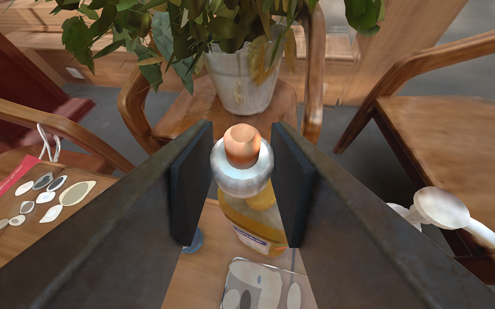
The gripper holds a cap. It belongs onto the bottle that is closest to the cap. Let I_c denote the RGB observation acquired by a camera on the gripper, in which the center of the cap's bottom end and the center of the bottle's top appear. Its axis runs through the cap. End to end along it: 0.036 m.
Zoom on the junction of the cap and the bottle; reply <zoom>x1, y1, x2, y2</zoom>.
<zoom>200, 110, 340, 250</zoom>
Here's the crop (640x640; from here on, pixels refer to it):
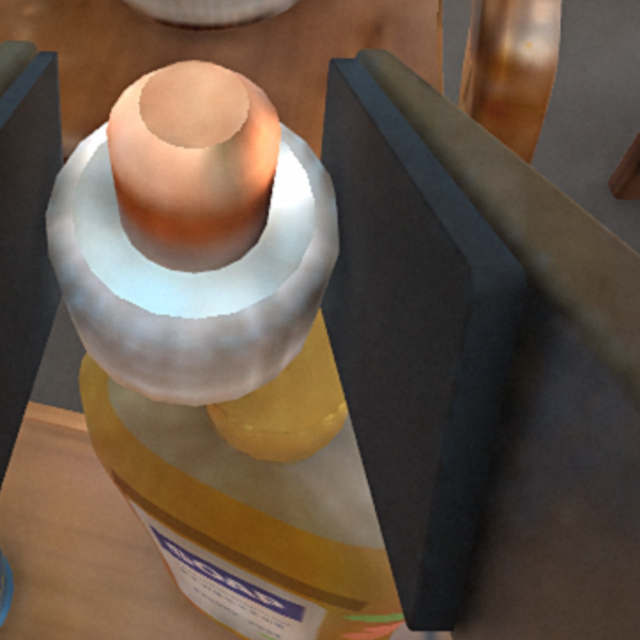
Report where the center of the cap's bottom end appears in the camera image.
(194, 281)
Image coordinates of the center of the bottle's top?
(277, 352)
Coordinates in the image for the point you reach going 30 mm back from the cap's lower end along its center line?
(194, 144)
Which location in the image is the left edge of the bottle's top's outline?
(197, 358)
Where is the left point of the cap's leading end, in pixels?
(67, 288)
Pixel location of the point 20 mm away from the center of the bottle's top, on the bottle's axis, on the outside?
(277, 291)
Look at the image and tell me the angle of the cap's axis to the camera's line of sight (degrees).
24°
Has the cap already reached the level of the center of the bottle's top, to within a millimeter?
no
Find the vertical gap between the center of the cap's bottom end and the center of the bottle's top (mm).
29 mm
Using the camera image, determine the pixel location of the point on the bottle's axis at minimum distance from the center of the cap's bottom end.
(277, 258)
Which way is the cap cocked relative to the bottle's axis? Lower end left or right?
left
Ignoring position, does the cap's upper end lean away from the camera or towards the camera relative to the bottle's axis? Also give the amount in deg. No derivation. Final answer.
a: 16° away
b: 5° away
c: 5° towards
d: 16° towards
c
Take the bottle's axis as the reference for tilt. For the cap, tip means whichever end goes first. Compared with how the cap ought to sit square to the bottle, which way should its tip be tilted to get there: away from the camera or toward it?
Toward it
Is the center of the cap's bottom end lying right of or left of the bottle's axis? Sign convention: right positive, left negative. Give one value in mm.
-11
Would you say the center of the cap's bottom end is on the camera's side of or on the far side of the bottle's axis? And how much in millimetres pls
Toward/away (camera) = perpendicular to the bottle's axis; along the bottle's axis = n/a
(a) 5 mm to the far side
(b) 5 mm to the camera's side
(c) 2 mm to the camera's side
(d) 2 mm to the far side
c
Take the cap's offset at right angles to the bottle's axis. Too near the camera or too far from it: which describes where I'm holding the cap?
Too near the camera.
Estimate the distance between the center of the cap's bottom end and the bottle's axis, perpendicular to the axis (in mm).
11 mm
